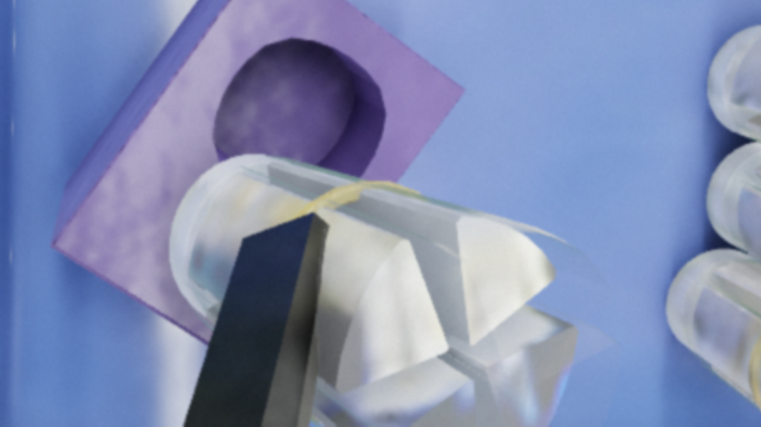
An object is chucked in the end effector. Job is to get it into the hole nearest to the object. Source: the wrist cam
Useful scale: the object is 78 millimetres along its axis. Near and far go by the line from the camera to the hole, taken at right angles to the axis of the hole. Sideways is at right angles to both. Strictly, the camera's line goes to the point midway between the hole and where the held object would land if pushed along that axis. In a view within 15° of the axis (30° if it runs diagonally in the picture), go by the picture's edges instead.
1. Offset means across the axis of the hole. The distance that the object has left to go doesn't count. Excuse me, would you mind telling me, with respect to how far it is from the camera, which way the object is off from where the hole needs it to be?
Too far from the camera
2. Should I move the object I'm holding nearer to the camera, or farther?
I should move it nearer.
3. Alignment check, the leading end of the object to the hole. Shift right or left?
right
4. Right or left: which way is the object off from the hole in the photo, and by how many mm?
Left, 23.9 mm
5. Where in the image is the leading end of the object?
[244, 236]
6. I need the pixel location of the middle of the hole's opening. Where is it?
[300, 125]
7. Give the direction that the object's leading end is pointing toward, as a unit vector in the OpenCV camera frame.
[-0.45, -0.08, 0.89]
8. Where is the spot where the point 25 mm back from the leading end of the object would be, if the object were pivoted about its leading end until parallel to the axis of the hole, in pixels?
[262, 282]
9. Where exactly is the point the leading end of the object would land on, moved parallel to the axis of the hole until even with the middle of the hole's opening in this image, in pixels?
[232, 205]
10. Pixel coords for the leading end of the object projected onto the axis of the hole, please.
[320, 147]
